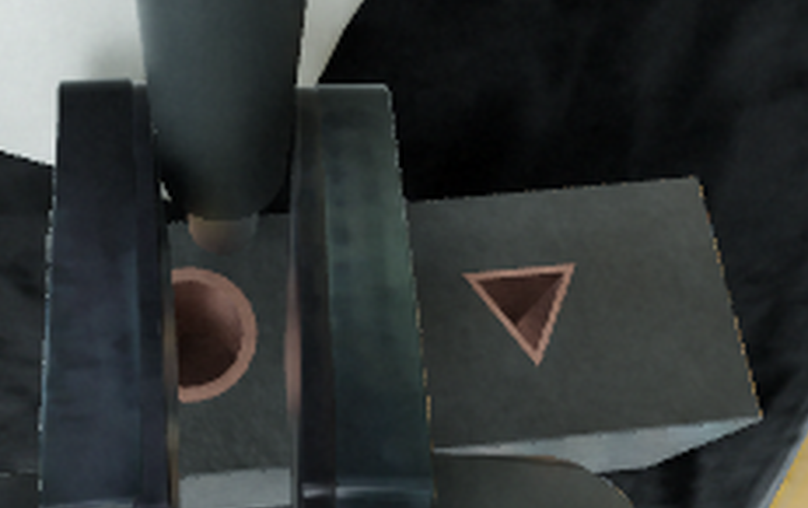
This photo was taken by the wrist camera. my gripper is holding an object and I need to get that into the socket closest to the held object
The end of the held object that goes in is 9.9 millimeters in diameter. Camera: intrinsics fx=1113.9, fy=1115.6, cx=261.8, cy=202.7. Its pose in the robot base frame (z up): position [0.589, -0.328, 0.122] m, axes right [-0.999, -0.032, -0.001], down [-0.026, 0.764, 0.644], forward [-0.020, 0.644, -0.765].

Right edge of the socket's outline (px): [243, 329]
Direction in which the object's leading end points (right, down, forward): [-0.03, 0.38, 0.92]
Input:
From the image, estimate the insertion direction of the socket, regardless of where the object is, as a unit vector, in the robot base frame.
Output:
[0.00, 0.88, -0.48]
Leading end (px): [222, 222]
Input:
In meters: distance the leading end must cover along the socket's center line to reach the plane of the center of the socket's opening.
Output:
Can't tell exactly from nearly end-on: probably 0.0120 to 0.0250 m. A look from the side would help.
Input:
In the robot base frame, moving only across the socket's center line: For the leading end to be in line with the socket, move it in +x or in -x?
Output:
+x
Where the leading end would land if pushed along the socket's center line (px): [223, 285]
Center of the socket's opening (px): [188, 333]
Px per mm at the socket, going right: 9.8
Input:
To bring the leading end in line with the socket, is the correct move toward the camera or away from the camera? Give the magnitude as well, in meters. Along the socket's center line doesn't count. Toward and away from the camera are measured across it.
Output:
0.0048 m toward
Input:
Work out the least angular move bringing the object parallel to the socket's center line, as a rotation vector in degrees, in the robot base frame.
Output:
[-1, 0, 0]
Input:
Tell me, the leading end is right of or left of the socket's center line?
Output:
Right
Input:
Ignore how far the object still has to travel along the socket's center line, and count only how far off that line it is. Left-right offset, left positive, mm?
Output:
-4.0 mm
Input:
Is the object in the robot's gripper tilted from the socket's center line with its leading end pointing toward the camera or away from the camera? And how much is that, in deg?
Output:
1.0 degrees toward
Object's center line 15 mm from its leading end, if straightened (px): [221, 153]
